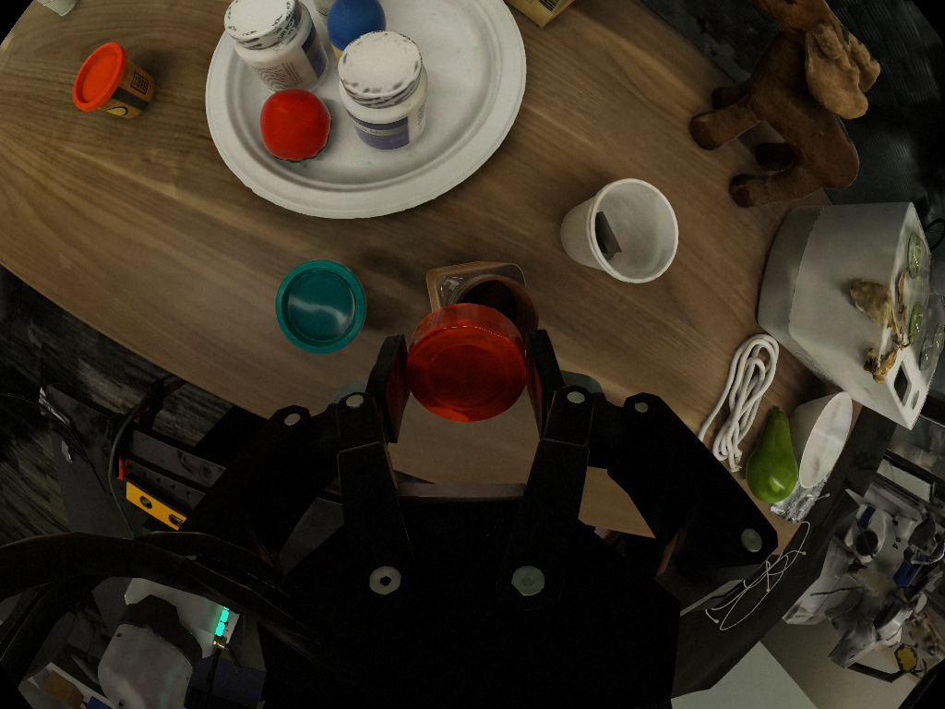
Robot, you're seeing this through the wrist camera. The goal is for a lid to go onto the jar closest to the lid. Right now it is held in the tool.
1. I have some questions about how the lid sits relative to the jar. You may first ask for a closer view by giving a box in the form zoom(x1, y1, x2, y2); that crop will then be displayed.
zoom(350, 200, 580, 430)
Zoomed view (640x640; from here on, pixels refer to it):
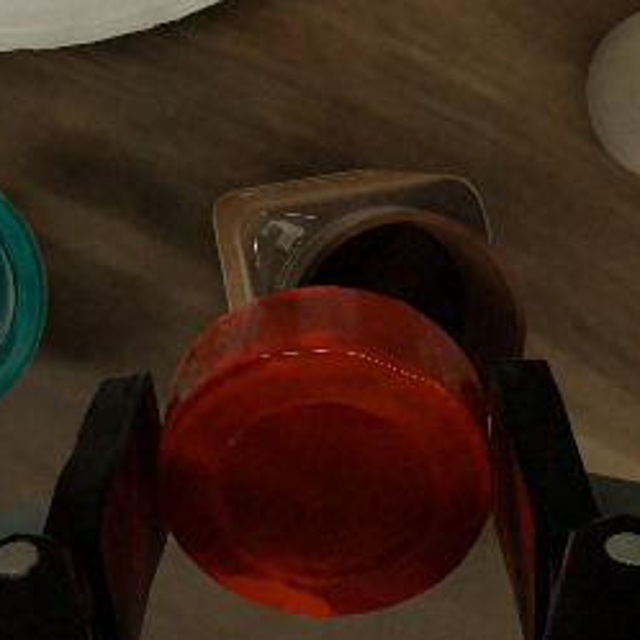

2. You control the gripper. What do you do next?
Swing the lid's tail end 10 deg right and 18 deg up in the image, pivoting on its leading end. Shift the lid 14.8 mm right and 10.7 mm up in the image. Then guide it straight on.
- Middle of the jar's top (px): (410, 333)
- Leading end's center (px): (326, 429)
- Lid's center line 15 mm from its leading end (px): (324, 494)
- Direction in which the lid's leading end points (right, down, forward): [0.01, -0.54, 0.84]
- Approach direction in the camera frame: [-0.17, -0.25, 0.95]
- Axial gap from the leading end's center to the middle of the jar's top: 13.3 mm
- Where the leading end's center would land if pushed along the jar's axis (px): (312, 407)
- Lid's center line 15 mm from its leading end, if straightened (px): (345, 459)
